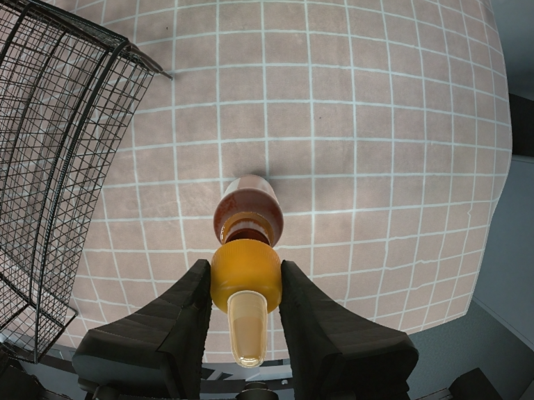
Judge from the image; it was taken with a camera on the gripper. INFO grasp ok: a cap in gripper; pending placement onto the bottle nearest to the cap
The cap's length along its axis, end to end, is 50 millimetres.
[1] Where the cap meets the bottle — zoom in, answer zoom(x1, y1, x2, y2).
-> zoom(140, 150, 390, 400)
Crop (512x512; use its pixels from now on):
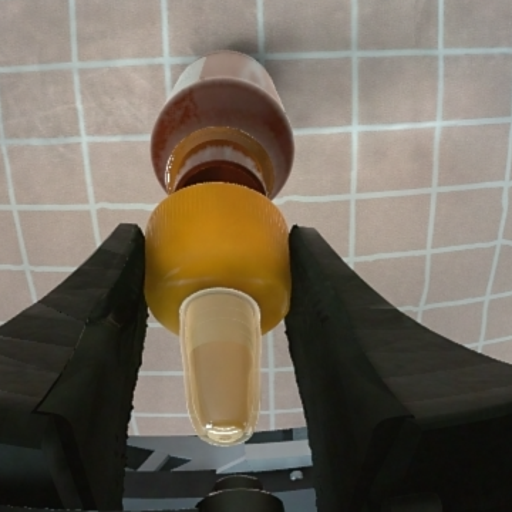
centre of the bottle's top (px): [219, 205]
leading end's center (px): [217, 238]
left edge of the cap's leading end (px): [145, 235]
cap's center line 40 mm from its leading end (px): [218, 391]
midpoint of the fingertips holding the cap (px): [217, 260]
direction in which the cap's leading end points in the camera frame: [-0.06, -0.47, 0.88]
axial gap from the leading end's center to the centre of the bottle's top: 18.6 mm
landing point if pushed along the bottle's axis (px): [218, 205]
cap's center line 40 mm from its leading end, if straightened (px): [212, 348]
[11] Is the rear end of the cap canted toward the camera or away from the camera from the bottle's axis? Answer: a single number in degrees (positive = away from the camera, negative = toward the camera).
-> 15.8
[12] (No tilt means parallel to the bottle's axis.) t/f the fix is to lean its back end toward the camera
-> true
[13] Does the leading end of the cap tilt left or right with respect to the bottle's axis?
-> left
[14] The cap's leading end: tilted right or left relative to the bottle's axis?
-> left
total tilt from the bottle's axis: 15.9°
